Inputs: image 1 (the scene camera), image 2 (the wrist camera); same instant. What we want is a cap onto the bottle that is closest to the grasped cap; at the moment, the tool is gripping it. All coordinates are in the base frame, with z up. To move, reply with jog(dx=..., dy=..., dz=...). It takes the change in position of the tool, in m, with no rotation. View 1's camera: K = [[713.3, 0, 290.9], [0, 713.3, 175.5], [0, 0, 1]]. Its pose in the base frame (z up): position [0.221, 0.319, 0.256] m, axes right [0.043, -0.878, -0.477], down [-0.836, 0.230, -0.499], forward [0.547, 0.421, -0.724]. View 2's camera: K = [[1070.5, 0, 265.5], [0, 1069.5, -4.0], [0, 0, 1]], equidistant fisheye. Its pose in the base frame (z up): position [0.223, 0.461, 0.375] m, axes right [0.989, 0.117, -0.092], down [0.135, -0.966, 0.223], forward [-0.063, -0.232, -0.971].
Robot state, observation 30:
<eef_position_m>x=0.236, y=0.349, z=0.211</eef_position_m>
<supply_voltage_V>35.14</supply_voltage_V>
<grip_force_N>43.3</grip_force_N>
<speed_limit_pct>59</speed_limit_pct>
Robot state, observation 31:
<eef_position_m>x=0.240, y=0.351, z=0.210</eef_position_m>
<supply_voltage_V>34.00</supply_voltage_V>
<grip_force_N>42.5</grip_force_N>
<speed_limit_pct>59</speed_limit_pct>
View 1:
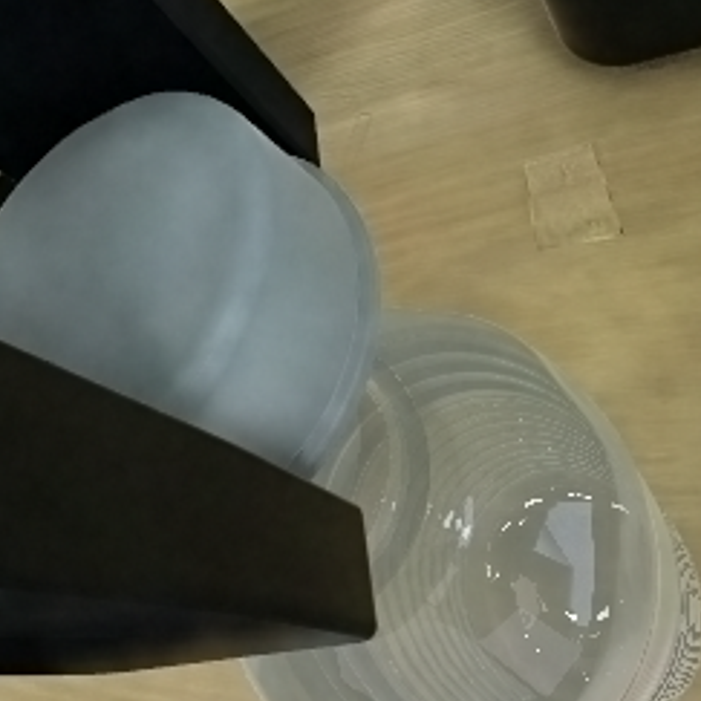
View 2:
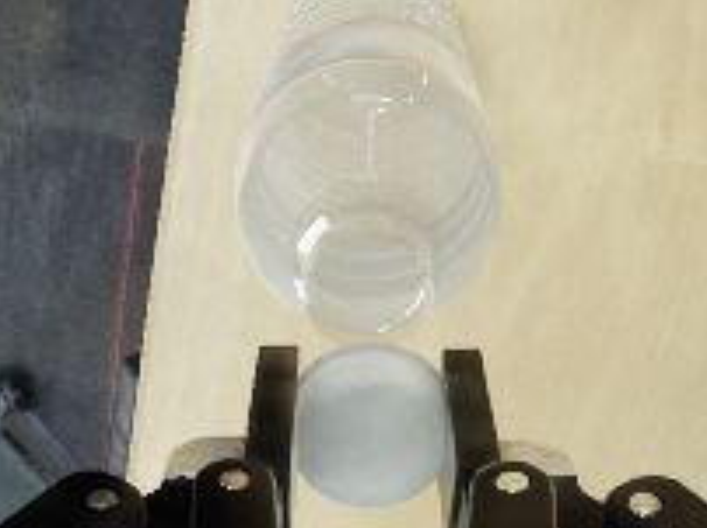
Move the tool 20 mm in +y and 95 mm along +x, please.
jog(dx=0.095, dy=0.020, dz=0.000)
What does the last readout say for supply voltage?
34.00 V
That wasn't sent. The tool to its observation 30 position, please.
jog(dx=-0.004, dy=-0.002, dz=0.001)
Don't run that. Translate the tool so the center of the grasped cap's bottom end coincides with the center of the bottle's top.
jog(dx=-0.002, dy=0.011, dz=-0.031)
